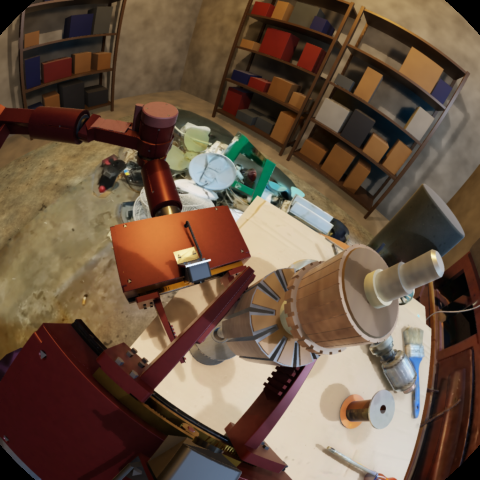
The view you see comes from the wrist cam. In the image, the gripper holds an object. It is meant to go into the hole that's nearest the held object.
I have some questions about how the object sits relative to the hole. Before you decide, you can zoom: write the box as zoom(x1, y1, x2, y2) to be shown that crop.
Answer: zoom(170, 270, 270, 370)
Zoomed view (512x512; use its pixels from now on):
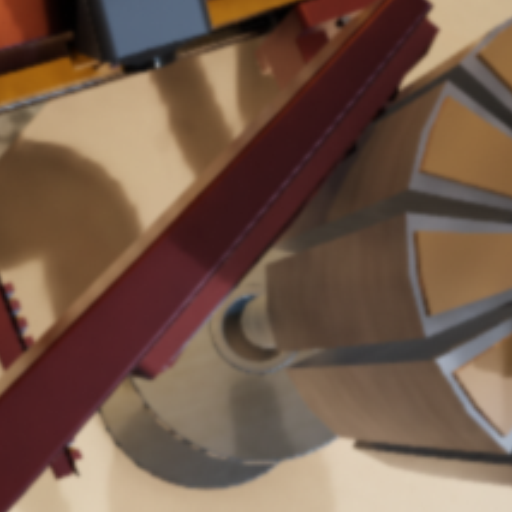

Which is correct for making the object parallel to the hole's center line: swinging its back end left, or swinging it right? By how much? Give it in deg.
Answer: left, 4.0 deg

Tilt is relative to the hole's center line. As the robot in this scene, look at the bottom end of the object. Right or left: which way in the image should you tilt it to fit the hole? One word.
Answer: right

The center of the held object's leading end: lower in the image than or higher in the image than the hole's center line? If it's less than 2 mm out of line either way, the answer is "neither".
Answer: lower

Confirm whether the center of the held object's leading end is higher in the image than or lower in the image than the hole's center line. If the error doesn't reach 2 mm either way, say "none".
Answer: lower

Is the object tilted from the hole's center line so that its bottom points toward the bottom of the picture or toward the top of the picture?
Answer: up

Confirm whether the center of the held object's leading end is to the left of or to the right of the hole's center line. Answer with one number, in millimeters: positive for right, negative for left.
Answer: -3

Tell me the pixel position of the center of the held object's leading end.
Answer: (266, 321)

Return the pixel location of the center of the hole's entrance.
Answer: (257, 328)

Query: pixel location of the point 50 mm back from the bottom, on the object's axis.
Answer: (363, 303)

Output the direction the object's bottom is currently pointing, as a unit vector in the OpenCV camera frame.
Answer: [-0.35, 0.44, 0.83]

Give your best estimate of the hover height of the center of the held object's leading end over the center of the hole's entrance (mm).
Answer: 21 mm

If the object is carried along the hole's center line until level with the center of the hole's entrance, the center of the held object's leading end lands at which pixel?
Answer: (243, 345)

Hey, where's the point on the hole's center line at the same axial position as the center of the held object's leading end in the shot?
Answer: (280, 303)
